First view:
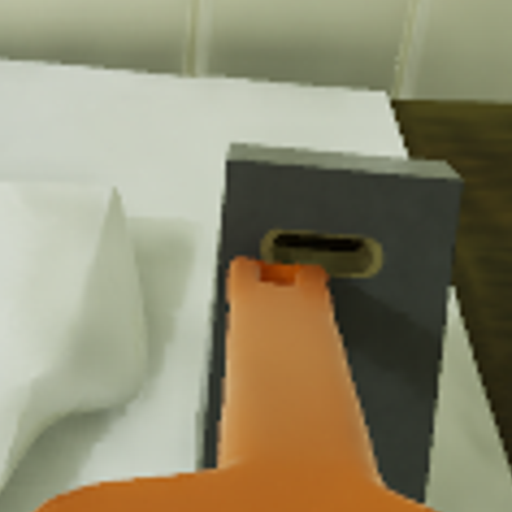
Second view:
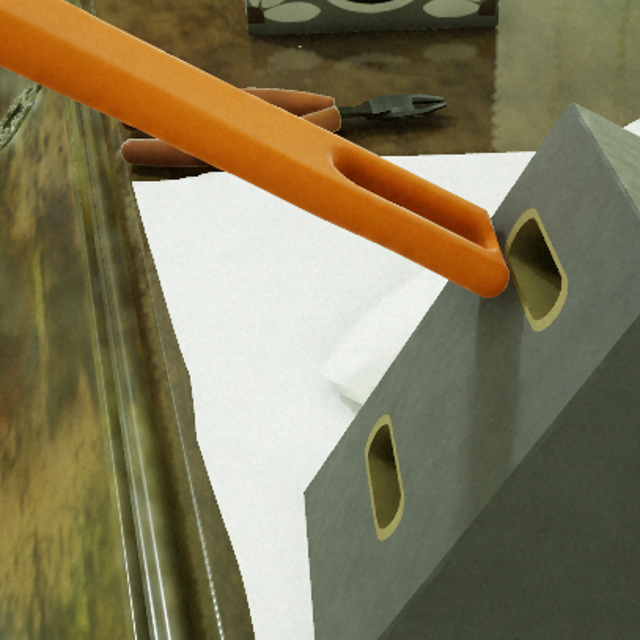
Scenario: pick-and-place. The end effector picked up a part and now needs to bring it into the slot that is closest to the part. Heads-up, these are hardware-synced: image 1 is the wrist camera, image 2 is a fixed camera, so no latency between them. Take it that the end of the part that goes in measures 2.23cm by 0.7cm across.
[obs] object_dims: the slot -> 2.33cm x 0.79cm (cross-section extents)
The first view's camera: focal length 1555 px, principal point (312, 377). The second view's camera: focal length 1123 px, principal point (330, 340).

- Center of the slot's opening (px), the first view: (322, 254)
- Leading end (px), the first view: (278, 274)
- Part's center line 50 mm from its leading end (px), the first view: (281, 318)
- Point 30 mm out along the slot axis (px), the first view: (327, 278)
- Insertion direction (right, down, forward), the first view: [-0.03, -0.25, 0.97]
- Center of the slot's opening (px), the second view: (534, 267)
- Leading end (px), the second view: (495, 258)
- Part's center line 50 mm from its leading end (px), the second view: (218, 128)
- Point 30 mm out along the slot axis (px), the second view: (365, 191)
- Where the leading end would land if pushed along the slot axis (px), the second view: (503, 261)
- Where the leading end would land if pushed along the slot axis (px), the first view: (278, 272)

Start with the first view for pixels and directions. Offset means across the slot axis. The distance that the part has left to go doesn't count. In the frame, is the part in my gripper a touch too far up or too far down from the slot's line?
down

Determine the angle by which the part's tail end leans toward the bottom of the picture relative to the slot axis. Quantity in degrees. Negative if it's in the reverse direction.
-1

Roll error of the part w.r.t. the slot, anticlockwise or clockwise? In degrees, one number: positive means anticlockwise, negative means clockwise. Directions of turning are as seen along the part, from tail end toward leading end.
-1

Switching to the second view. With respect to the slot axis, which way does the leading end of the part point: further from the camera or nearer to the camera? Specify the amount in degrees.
0 degrees
